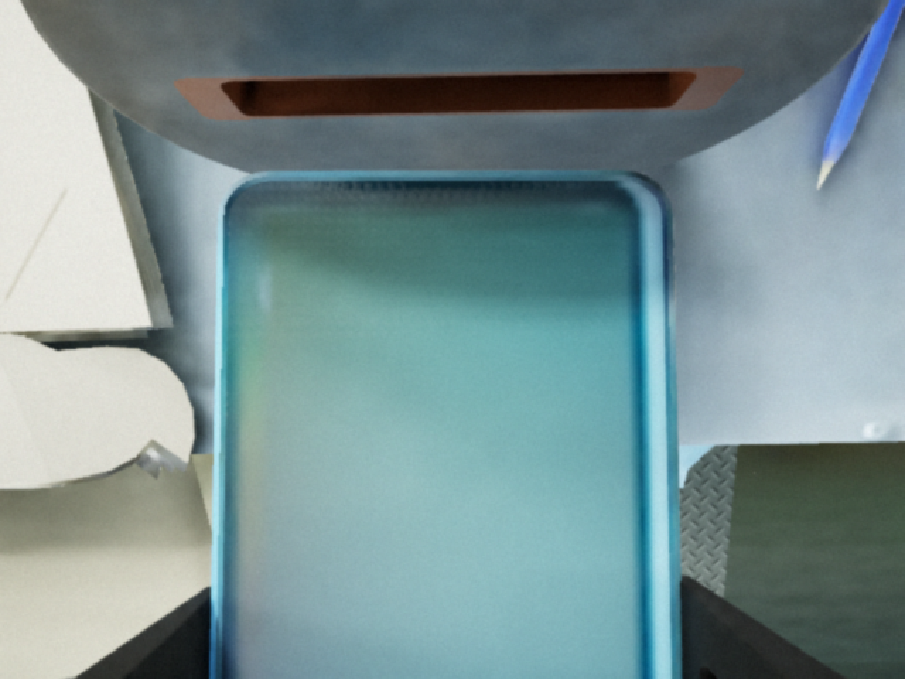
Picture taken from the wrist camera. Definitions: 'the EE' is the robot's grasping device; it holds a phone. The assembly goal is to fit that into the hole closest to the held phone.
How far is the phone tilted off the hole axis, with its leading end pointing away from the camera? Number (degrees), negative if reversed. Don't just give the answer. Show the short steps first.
If it were straight, the phone would be seen about 71° from end-on
It's seen about 71° from end-on
Its rear end leans 71 - 71 = 0°
=> 0
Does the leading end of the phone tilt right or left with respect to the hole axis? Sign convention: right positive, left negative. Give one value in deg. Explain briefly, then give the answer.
Leading end at [446, 177]
50 mm back along its center line: [446, 437]
If it were straight, that would be at [450, 438]
The difference has a component of 4.4 px left
At about 5.29 px/mm, that's 4.4 / 5.29 = 0.8 mm
Its rear end leans asin(0.8 / 50) = 1° that way, so its leading end points right
=> +1
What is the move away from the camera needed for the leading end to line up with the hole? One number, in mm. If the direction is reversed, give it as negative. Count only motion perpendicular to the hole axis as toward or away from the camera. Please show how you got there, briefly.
Leading end at [446, 177], hole at [458, 95]
Gap along the axis ≈ 14.4 mm
Pushed straight in, it lands at [444, 105]
Its miss has a component of 9.7 px away from the camera
Scale that way ≈ 2.52 px/mm
Offset = 9.7 / 2.52 = 3.8 mm
=> -3.8
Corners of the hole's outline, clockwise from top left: [215, 81], [701, 71], [672, 107], [244, 116]
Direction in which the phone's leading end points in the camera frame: [0.00, -1.00, 0.05]
